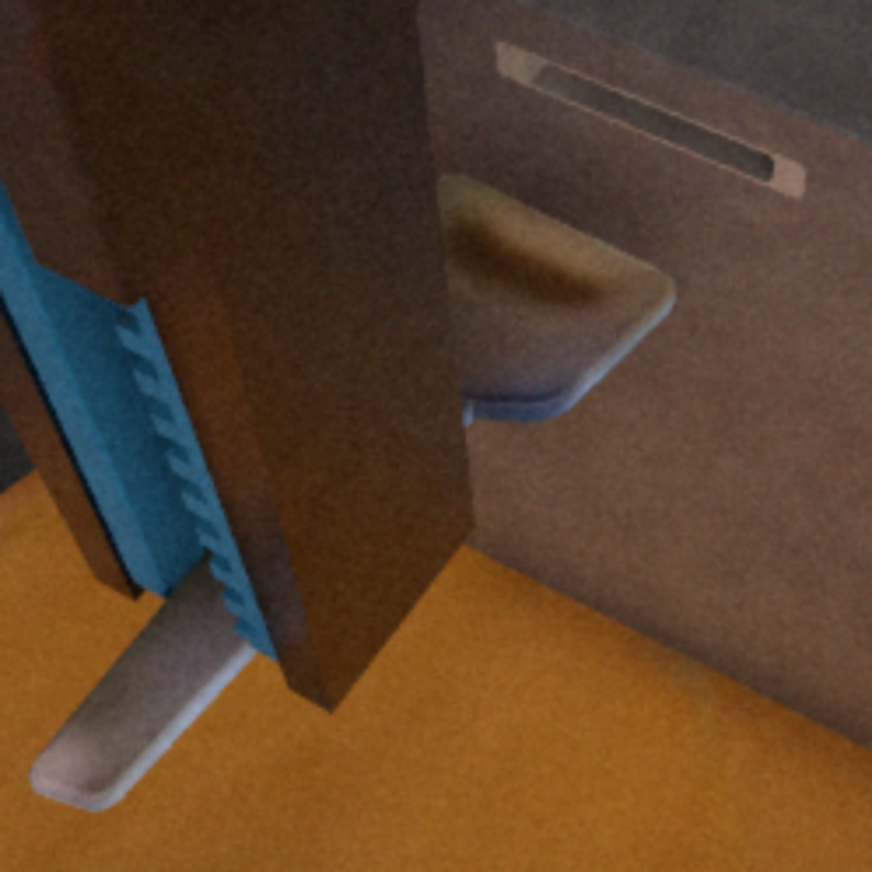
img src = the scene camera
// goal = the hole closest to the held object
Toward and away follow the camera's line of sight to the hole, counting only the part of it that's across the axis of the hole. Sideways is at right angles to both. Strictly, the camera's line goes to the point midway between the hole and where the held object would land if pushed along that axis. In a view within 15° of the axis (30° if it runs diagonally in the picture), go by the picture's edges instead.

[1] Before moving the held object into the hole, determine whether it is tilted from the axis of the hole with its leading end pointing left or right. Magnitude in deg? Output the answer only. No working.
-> Right, 1 degree
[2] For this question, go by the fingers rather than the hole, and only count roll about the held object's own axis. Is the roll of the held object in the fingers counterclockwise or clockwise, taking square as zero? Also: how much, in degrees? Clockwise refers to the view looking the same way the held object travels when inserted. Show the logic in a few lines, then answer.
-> Across its leading end, its midline runs from (448, 174) to (682, 276)
Square in the fingers, that would run from (448, 174) to (682, 276)
So it's rolled about 0°
Answer: 0 degrees
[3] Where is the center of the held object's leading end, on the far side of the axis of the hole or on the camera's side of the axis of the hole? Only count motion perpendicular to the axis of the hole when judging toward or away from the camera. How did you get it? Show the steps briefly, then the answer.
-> Leading end at (563, 224), hole at (646, 118)
Gap along the axis ≈ 12.4 mm
Pushed straight in, it lands at (642, 130)
Its miss has a component of 11.8 px away from the camera
Scale that way ≈ 7.97 px/mm
Offset = 11.8 / 7.97 = 1.5 mm
Answer: Far side
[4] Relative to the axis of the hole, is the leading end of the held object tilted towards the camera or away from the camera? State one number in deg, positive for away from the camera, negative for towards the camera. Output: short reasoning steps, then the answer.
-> If it were straight, the held object would be seen about 53° from end-on
It's seen about 53° from end-on
Its rear end leans 53 - 53 = 0°
Answer: 0
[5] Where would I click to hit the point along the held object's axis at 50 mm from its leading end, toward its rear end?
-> (152, 681)
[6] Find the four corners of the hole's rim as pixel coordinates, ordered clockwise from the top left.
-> (524, 53), (774, 157), (771, 185), (524, 81)
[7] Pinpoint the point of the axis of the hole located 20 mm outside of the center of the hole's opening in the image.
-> (514, 273)
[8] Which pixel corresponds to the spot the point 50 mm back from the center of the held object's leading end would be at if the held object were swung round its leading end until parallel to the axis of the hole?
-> (162, 695)
